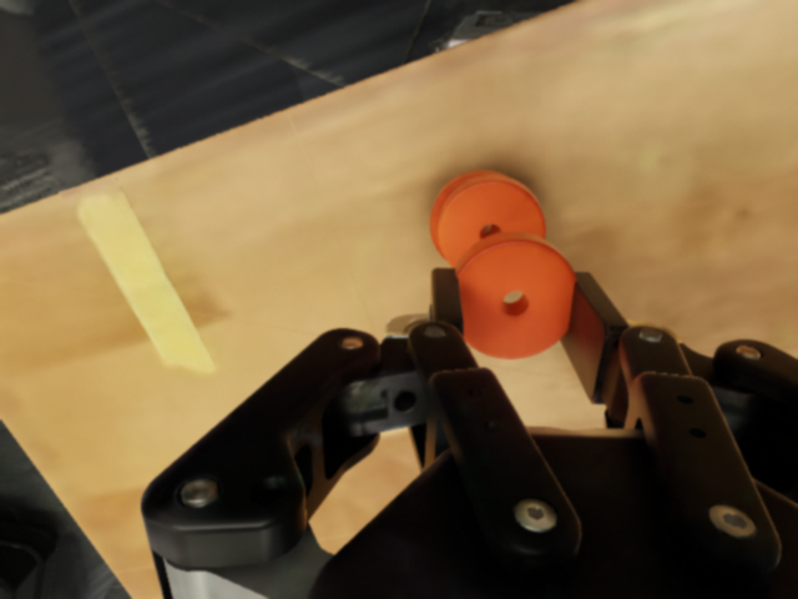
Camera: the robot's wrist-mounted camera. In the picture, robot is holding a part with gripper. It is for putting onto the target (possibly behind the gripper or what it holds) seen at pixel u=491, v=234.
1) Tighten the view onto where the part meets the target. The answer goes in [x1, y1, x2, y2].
[380, 130, 660, 410]
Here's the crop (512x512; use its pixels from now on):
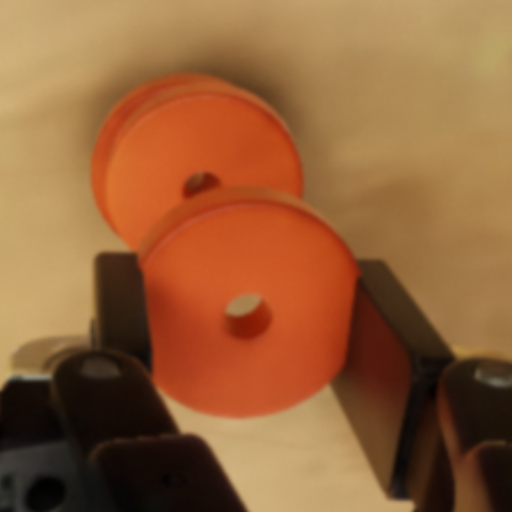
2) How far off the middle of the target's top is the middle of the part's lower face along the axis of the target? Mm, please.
30 mm
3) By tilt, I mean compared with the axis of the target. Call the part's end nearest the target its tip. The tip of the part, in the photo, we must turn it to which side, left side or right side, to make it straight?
right
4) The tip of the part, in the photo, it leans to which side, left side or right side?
left
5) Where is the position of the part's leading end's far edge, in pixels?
(247, 391)
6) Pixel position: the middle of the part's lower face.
(236, 292)
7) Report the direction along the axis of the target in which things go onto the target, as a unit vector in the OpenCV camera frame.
[0.12, -0.42, 0.90]
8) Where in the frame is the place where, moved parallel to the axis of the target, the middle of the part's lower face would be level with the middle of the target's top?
(227, 228)
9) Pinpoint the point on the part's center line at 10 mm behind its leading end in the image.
(245, 315)
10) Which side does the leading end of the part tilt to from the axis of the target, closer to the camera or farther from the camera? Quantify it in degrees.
2.2 degrees farther
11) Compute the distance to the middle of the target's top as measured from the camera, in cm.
19.9 cm
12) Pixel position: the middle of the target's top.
(203, 190)
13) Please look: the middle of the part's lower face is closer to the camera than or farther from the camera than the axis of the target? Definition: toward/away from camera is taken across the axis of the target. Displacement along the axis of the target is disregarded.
farther
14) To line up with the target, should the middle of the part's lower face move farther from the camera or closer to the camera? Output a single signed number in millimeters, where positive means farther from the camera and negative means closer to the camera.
-8
